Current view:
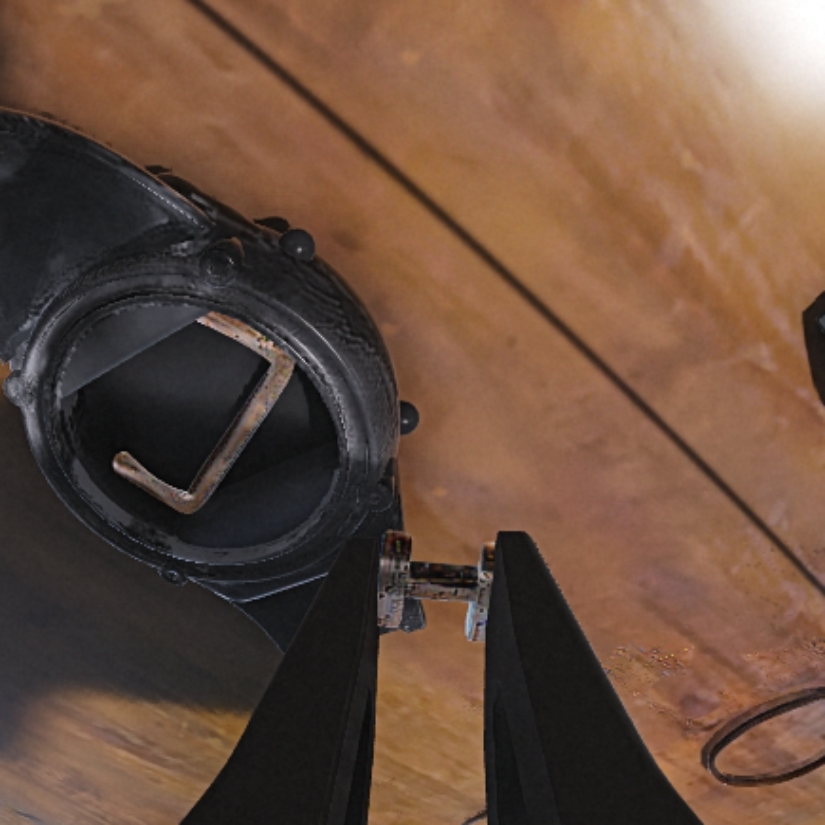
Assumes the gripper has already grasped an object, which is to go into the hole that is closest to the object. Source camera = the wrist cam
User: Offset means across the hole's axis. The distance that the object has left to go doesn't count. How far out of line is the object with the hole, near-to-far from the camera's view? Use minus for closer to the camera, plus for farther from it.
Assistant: +4 mm
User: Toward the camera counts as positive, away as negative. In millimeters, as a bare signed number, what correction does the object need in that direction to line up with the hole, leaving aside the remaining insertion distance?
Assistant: 4
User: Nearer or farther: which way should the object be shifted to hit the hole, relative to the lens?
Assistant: Nearer
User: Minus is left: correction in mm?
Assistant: -32 mm
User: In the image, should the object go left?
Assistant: Yes
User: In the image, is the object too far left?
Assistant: No
